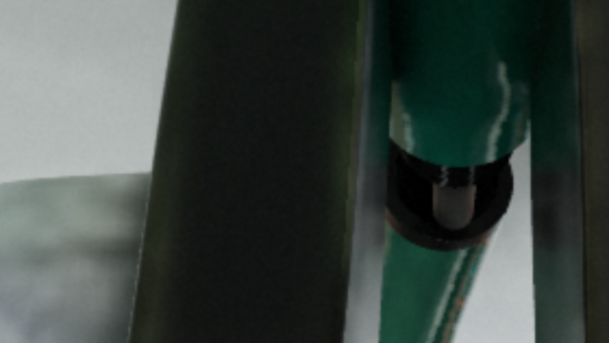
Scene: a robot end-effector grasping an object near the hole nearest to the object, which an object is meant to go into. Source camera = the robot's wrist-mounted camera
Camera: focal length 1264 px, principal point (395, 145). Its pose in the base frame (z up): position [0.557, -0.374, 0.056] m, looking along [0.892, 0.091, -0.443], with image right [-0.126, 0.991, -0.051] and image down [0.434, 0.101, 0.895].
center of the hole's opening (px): (445, 177)
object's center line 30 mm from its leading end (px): (460, 32)
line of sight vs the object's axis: 20°
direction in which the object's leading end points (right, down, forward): [0.03, 0.39, 0.92]
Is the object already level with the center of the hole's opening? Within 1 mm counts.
yes
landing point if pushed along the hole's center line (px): (452, 214)
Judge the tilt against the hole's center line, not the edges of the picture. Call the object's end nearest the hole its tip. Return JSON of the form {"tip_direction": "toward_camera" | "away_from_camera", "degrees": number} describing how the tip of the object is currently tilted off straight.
{"tip_direction": "away_from_camera", "degrees": 7}
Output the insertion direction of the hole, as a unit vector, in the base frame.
[1.00, 0.03, 0.04]
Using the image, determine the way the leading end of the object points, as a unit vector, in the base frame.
[0.99, 0.15, -0.06]
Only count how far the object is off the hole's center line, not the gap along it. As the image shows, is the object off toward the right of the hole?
Yes
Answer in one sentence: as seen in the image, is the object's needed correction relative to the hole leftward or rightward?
Its needed correction is leftward.
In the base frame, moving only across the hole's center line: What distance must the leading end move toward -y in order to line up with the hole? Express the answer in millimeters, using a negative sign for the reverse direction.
0.6
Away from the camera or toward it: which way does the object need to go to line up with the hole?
away
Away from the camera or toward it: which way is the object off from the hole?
toward
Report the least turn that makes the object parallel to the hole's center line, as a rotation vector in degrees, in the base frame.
[0, -5, -7]
